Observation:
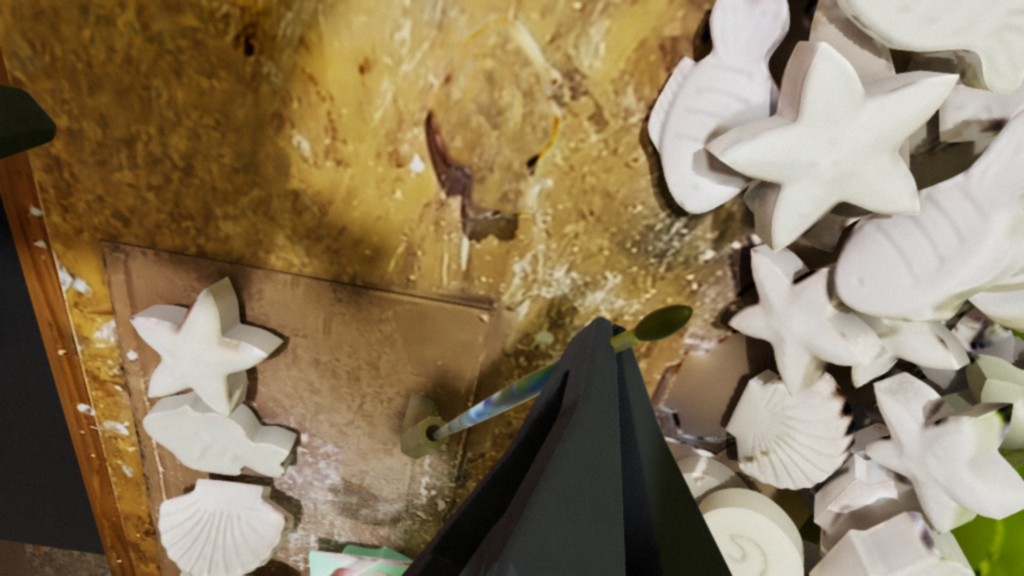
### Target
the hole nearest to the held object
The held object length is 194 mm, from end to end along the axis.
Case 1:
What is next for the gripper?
Swing the held object's tail end 6 degrees further from the camera, pivoting on its leading end. Shift the held object 2 mm toward the top of the picture. Then guide it straight in.
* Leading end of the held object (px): (436, 435)
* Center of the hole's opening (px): (433, 433)
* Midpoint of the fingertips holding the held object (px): (599, 332)
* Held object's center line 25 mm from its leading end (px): (450, 428)
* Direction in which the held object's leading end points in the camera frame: [-0.36, 0.34, 0.87]
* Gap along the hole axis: 3 mm
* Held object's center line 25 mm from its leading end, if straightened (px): (455, 426)
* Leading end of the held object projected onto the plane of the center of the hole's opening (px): (434, 436)
